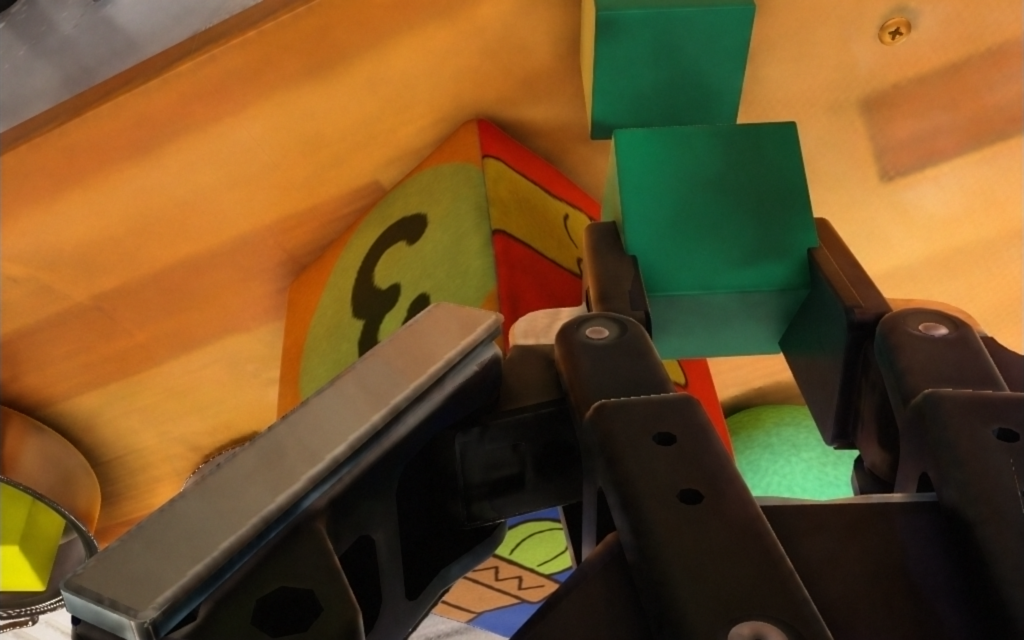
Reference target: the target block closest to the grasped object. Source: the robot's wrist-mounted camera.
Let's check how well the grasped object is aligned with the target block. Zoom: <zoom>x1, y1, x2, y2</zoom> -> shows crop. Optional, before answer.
<zoom>350, 0, 870, 520</zoom>
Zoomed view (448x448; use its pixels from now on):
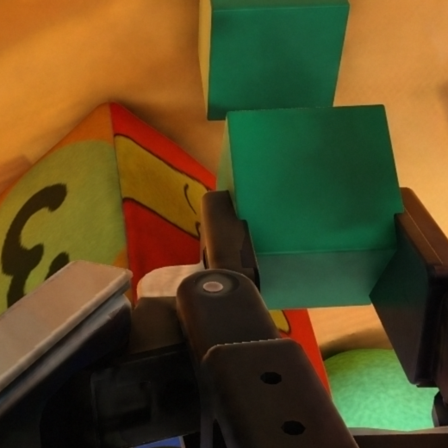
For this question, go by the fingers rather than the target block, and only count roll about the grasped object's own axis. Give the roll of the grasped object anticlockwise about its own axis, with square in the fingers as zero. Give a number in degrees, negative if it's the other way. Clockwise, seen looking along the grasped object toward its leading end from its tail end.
-1
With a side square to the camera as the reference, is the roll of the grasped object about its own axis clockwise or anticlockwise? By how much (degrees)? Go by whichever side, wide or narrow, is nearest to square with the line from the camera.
Clockwise, 12 degrees
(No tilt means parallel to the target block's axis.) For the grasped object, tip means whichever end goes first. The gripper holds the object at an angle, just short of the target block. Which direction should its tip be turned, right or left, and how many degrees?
Left, 5 degrees
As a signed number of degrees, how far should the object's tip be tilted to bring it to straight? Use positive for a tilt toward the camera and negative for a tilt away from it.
-20°
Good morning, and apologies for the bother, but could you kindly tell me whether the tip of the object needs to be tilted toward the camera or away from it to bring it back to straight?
Away
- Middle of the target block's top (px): (275, 66)
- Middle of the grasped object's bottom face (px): (293, 147)
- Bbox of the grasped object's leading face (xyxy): [215, 102, 385, 185]
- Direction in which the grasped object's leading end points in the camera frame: [-0.05, -0.93, 0.38]
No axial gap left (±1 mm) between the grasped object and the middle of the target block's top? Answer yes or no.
No
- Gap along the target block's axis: 28.3 mm
